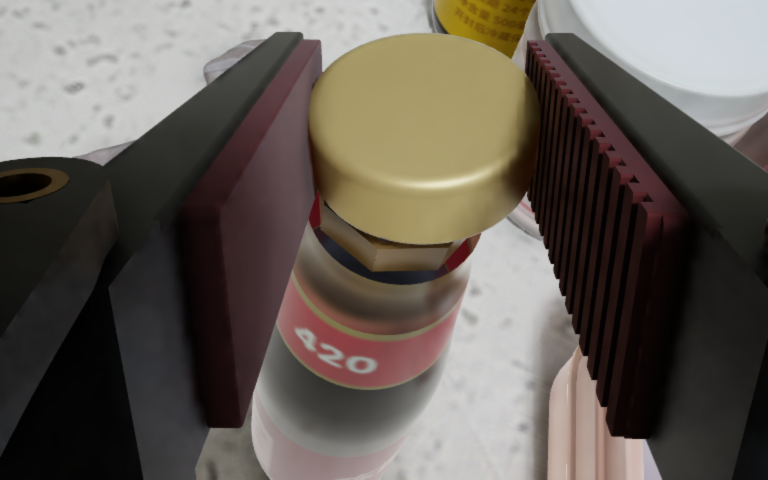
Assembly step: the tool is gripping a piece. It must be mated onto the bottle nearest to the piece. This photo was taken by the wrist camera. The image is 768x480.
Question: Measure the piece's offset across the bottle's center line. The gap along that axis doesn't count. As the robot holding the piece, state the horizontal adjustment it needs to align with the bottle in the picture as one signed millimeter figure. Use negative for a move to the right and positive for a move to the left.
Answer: +2 mm
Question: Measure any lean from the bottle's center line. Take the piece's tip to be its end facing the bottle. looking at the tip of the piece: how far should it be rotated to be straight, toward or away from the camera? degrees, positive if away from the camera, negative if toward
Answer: +9°
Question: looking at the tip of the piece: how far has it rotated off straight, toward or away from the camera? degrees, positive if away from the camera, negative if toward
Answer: -9°
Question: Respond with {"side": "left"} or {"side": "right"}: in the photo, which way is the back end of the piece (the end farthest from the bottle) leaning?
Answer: {"side": "left"}
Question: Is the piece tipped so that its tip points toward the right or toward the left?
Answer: Its tip points toward the right.
